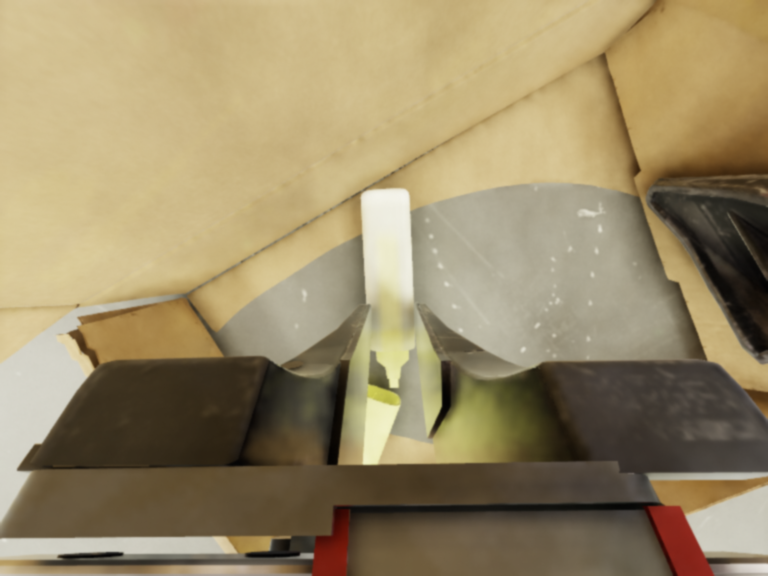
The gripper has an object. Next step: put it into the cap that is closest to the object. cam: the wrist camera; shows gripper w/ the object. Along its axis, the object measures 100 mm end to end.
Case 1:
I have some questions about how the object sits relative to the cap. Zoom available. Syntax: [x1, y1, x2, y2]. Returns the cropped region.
[330, 310, 480, 460]
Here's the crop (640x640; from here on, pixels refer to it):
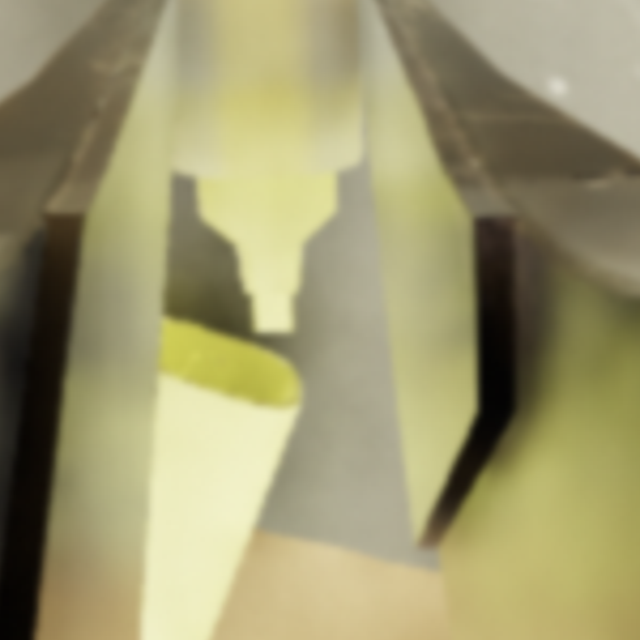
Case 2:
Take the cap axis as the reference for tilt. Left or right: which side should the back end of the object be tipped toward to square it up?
Right
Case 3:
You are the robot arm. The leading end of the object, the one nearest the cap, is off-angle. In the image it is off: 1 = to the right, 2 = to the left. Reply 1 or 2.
1
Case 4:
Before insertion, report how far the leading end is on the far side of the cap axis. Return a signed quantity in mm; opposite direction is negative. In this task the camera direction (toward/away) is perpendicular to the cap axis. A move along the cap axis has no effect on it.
-10
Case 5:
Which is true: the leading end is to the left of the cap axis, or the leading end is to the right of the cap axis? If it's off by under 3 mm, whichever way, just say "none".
right
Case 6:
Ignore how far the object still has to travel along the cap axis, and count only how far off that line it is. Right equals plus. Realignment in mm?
-5 mm
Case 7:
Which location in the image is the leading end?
[273, 329]
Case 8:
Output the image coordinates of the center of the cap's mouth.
[217, 361]
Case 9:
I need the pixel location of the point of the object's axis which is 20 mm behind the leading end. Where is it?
[266, 176]
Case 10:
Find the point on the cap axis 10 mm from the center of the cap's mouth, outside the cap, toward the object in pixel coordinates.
[241, 294]
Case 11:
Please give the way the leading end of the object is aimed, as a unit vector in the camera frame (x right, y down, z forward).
[0.05, 0.98, 0.17]
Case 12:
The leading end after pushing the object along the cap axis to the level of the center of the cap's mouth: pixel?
[243, 412]
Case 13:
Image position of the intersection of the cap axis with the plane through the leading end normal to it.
[245, 282]
